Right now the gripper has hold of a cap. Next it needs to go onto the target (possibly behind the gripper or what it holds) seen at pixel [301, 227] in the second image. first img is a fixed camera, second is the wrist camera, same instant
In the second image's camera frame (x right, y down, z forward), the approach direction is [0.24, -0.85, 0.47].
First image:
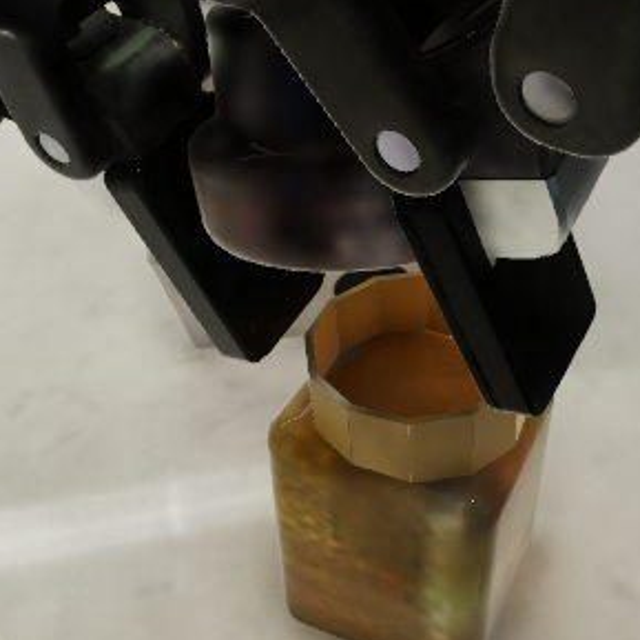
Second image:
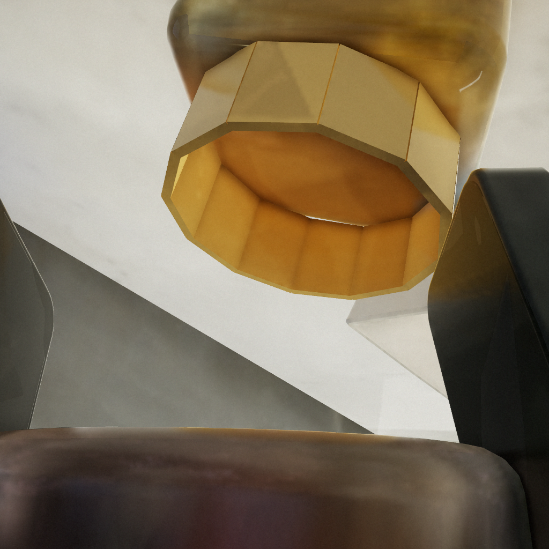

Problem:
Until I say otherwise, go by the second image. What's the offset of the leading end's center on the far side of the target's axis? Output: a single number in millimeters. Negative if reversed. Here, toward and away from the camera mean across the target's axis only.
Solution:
-10.8

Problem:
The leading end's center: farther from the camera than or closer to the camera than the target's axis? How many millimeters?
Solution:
10.8 mm closer

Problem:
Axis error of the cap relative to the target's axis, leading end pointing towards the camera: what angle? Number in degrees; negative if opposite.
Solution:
7

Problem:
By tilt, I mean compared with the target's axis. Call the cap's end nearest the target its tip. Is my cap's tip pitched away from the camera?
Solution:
No.

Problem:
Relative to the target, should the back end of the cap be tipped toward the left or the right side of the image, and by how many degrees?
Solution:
Toward the left side, 13 degrees

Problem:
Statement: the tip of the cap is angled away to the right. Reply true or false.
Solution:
false
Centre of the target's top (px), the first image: x=419, y=340
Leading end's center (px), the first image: x=372, y=215
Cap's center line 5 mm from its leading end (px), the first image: x=367, y=181
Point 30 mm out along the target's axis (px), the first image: x=416, y=190
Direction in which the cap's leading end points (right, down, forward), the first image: [0.08, 0.91, 0.40]
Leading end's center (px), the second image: x=237, y=447
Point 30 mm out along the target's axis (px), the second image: x=242, y=453
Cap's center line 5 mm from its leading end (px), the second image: x=235, y=507
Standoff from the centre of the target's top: 31.5 mm
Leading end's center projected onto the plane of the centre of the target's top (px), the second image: x=310, y=176
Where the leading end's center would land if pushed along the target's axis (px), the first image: x=380, y=377

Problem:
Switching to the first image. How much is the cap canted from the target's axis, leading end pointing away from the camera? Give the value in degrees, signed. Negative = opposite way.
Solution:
-14

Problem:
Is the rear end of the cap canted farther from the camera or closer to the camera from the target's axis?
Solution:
Farther
